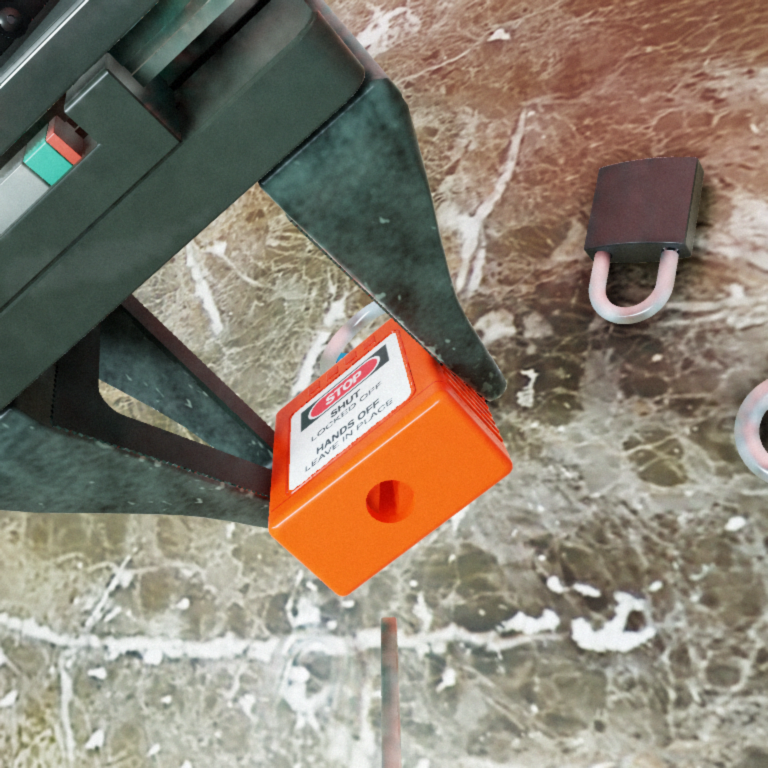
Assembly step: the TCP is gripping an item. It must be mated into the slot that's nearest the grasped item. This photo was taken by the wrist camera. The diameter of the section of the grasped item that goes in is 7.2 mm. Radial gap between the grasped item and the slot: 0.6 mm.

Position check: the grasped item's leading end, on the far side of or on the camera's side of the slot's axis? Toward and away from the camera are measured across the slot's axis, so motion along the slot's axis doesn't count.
far side
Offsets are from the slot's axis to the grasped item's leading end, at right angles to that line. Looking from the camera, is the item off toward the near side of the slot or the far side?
Far side
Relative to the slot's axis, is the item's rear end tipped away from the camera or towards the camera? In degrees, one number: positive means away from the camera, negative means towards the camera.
1
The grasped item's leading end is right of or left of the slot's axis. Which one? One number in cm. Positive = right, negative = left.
-0.32
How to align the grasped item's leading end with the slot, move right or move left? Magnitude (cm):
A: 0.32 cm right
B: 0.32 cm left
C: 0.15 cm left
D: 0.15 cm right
A
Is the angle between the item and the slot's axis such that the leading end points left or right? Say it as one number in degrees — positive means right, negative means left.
5
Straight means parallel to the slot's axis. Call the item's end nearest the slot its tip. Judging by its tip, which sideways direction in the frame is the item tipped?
Right
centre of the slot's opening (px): x=390, y=501
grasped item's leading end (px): x=388, y=624
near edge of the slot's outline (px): x=387, y=480
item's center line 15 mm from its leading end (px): x=390, y=706
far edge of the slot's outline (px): x=394, y=522
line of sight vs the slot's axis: 32°
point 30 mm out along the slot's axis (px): x=411, y=617
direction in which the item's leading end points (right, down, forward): [-0.01, -0.43, 0.90]
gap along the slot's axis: 2.83 cm
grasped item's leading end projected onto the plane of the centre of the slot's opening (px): x=373, y=514
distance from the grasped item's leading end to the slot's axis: 0.37 cm
